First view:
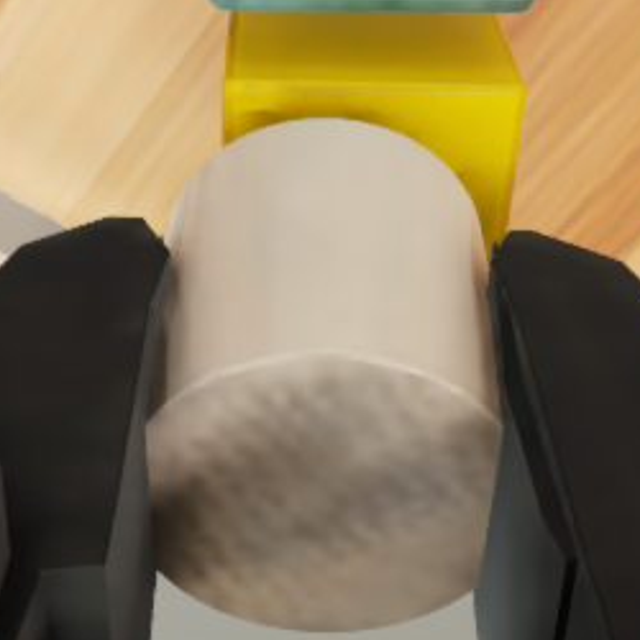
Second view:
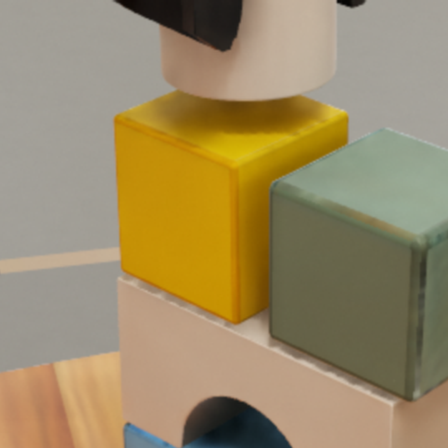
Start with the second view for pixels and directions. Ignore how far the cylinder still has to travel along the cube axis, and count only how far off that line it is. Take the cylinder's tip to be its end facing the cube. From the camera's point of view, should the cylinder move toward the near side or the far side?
Toward the near side.
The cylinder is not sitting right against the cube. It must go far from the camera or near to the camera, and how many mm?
Near to the camera, by 3.1 mm.
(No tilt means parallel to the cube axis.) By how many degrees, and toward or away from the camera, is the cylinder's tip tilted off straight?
2.6 degrees, toward the camera.
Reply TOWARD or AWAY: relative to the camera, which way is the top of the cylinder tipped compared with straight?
AWAY
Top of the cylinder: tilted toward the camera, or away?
Away
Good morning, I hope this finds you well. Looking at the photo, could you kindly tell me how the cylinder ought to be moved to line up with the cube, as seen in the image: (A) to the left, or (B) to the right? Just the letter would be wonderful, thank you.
A
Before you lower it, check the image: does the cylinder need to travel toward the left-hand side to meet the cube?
Yes
